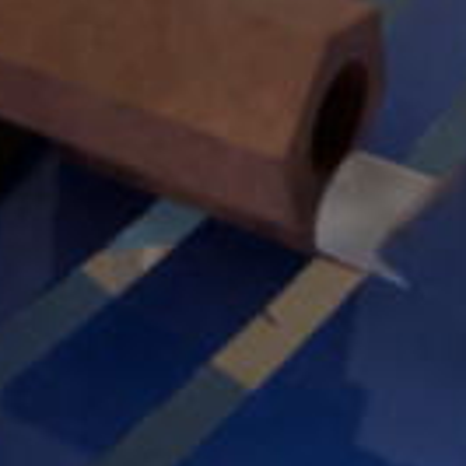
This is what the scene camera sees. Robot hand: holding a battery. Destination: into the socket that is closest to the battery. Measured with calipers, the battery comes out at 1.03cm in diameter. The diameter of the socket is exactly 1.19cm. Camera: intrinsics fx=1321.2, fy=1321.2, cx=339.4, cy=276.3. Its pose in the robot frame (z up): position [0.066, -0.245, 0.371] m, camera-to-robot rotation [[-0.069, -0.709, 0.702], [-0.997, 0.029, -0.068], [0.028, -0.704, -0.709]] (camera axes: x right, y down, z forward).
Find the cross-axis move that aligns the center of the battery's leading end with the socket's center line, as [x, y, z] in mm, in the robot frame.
[4.7, -2.9, 5.0]
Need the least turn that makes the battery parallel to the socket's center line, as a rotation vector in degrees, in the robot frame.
[-1, 1, 0]
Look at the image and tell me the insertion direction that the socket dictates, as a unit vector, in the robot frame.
[0.52, 0.85, 0.00]
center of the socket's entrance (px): (339, 118)
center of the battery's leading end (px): (328, 197)
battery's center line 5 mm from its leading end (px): (375, 215)
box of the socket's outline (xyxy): [309, 59, 367, 177]
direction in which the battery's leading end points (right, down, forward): [-0.89, -0.36, 0.29]
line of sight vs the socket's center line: 70 degrees
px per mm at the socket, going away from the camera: 3.6
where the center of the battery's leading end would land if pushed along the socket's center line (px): (311, 190)
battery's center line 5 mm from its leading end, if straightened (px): (375, 214)
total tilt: 2 degrees
